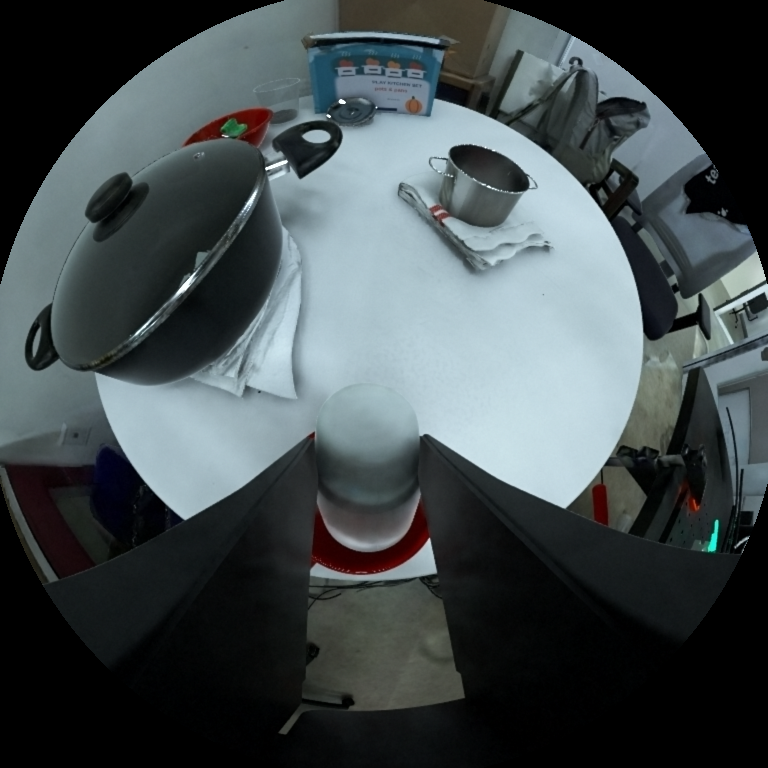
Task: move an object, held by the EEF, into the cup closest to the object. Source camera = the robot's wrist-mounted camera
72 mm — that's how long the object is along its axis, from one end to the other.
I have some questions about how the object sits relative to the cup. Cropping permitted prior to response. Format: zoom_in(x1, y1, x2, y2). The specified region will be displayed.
zoom_in(210, 340, 560, 690)
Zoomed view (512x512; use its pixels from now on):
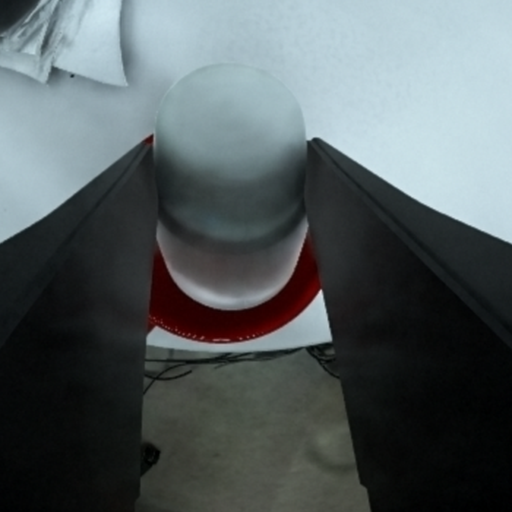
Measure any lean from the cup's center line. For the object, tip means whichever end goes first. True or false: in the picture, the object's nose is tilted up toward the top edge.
False
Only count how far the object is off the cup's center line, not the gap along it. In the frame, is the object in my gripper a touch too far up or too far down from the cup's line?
up
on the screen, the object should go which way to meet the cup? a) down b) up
a
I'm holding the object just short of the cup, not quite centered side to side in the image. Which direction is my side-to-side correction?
Leftward.
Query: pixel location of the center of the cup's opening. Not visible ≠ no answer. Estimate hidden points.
[218, 237]
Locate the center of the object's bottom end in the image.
[230, 244]
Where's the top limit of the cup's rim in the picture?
[218, 127]
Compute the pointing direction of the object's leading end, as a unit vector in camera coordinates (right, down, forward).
[-0.06, 0.64, 0.77]
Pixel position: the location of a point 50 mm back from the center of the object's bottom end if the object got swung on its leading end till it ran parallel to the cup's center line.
[234, 297]
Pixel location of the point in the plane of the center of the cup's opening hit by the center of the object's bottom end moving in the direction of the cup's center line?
[230, 234]
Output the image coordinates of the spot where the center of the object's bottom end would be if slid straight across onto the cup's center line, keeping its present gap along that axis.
[218, 248]
